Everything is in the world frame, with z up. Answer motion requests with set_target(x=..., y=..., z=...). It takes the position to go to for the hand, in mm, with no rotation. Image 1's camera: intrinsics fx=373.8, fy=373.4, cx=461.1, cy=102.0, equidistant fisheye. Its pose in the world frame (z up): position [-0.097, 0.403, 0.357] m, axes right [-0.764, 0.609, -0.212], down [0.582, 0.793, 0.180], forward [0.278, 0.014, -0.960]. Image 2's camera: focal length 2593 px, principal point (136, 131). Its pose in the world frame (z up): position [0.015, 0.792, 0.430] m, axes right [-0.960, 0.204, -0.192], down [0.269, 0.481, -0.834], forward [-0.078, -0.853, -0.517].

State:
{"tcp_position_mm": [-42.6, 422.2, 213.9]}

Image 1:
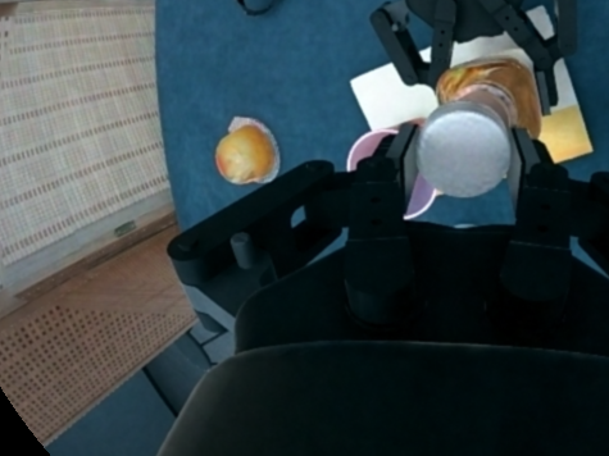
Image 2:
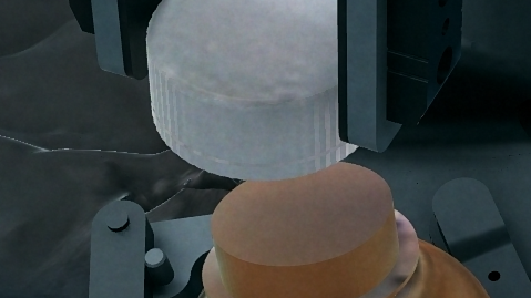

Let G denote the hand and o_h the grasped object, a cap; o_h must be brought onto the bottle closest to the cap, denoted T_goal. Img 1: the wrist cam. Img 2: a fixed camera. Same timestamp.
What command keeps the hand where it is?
set_target(x=-42.6, y=422.2, z=213.9)

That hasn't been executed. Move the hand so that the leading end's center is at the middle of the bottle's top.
set_target(x=-45.1, y=422.2, z=190.9)
